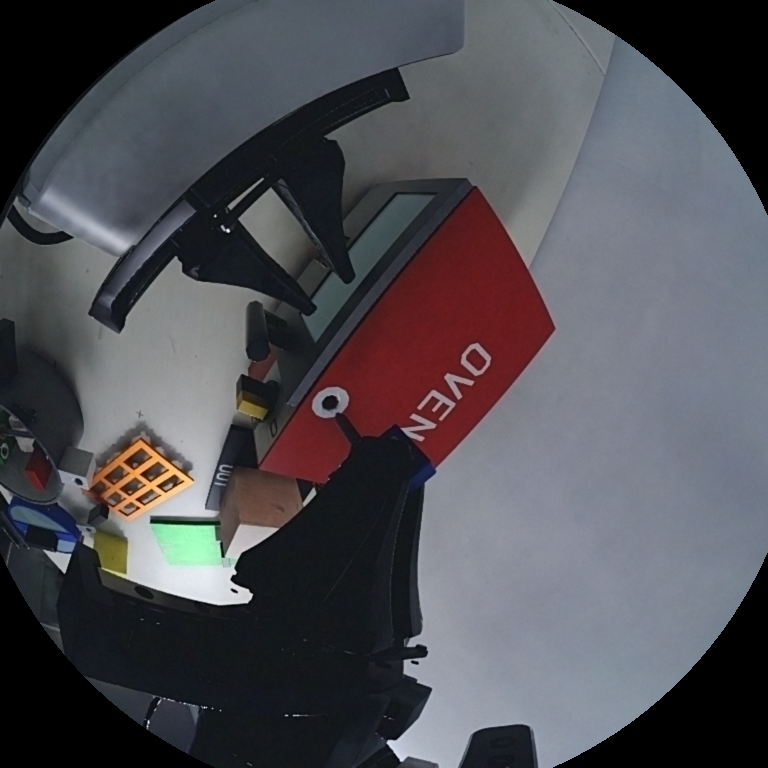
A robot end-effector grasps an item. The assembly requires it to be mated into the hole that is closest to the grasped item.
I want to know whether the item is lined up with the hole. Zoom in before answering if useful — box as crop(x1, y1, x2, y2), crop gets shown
crop(290, 360, 390, 460)
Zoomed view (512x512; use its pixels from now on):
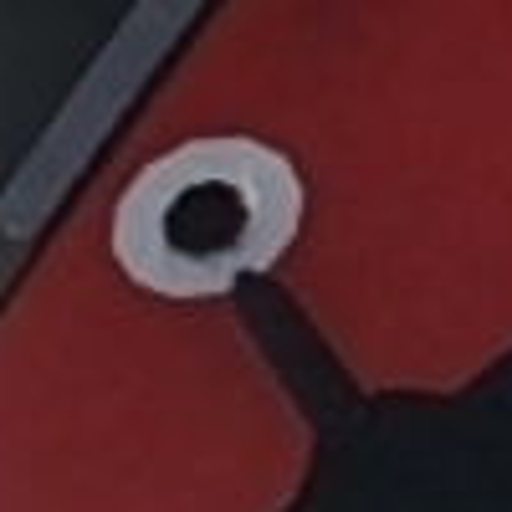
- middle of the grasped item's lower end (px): [241, 275]
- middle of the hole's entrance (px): [208, 219]
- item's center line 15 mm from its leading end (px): [305, 366]
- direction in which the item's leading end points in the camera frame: [-0.50, -0.47, 0.73]
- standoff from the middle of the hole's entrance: 10 mm
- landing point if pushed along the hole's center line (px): [212, 213]
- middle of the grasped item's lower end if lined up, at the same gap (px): [237, 282]

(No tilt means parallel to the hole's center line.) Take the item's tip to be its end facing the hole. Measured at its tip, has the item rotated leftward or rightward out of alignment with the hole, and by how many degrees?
Leftward, 6°

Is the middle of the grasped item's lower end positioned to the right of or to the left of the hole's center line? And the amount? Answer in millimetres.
1 mm right
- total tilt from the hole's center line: 6°
